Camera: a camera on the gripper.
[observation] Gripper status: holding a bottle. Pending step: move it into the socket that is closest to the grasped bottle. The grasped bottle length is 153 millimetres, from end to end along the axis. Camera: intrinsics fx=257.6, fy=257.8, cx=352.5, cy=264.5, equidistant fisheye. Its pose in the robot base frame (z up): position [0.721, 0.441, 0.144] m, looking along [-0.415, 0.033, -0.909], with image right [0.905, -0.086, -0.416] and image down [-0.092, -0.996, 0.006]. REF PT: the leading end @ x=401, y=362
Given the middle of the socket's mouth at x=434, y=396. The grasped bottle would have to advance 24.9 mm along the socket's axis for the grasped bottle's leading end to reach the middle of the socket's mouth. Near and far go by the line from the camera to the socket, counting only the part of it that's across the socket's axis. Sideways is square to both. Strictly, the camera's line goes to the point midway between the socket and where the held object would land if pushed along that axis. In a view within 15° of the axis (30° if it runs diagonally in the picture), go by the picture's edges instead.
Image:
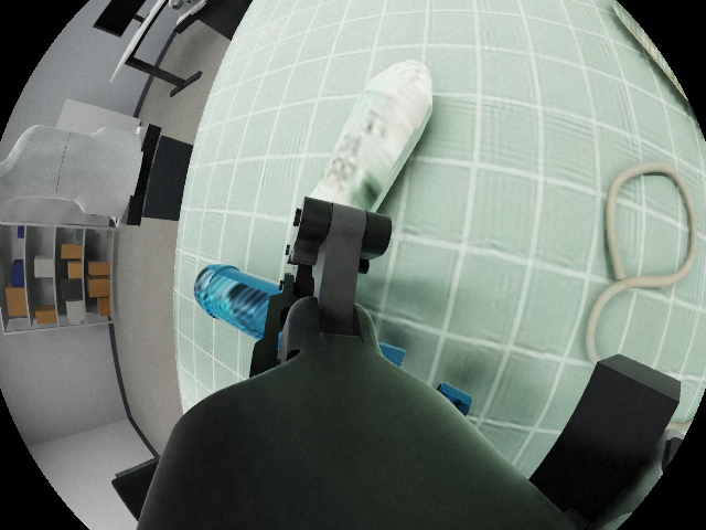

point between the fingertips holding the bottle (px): x=294, y=317
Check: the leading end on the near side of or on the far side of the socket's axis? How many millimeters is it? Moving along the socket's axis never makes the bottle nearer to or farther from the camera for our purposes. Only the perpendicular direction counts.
Can't tell exactly from this view: probably between 7.0 mm to the near side and 12.0 mm to the far side. I'd look again from closer, or from another side.
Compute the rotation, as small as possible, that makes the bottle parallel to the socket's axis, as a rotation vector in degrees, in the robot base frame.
[-2, -3, -10]
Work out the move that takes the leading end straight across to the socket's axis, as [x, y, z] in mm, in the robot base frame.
[-3.3, -6.1, 5.2]
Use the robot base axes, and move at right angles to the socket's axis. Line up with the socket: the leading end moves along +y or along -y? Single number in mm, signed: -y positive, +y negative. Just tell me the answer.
6.1
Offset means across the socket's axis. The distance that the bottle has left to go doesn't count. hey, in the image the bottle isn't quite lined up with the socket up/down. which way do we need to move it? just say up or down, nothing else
down
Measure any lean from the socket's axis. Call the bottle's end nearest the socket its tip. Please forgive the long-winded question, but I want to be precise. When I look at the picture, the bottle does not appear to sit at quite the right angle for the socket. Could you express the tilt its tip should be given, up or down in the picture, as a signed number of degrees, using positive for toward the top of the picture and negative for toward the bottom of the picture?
-10.3°
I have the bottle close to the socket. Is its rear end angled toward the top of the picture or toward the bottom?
Bottom
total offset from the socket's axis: 8.7 mm
